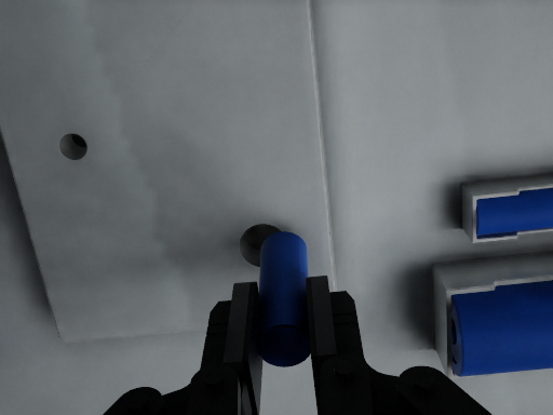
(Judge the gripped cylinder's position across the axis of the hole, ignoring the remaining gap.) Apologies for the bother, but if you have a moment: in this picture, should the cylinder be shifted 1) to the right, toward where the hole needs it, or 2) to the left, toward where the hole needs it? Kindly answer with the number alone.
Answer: 2

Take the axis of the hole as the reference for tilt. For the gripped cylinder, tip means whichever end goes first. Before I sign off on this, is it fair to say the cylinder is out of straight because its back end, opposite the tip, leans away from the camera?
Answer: Yes

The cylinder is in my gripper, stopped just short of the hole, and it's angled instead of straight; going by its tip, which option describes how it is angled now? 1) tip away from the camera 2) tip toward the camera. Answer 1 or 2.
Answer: 2

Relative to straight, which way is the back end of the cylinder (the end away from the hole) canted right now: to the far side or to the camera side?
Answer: Far side
